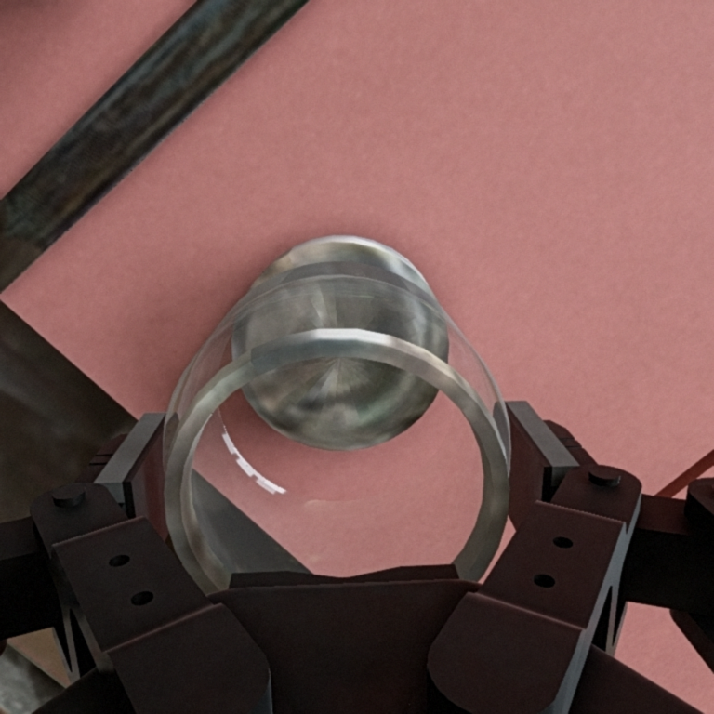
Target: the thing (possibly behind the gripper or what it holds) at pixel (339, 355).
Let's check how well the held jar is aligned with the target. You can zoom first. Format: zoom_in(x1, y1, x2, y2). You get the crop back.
zoom_in(160, 230, 530, 600)
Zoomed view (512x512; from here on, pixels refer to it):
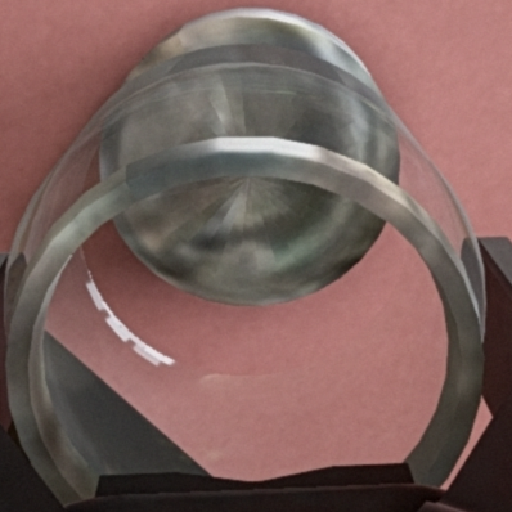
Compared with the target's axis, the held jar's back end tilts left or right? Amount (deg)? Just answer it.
1.5° right
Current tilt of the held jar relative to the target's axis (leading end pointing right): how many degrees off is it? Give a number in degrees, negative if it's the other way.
-1.5
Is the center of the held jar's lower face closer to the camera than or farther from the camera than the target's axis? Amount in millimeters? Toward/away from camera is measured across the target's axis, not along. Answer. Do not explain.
5.0 mm farther
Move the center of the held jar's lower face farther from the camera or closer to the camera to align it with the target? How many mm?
5.0 mm closer
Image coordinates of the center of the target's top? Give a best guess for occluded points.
(248, 174)
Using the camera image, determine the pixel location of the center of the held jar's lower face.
(246, 227)
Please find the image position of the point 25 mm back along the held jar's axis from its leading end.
(246, 274)
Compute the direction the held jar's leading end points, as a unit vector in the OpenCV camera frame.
[-0.03, -0.28, 0.96]
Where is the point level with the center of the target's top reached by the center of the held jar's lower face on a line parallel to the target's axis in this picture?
(249, 195)
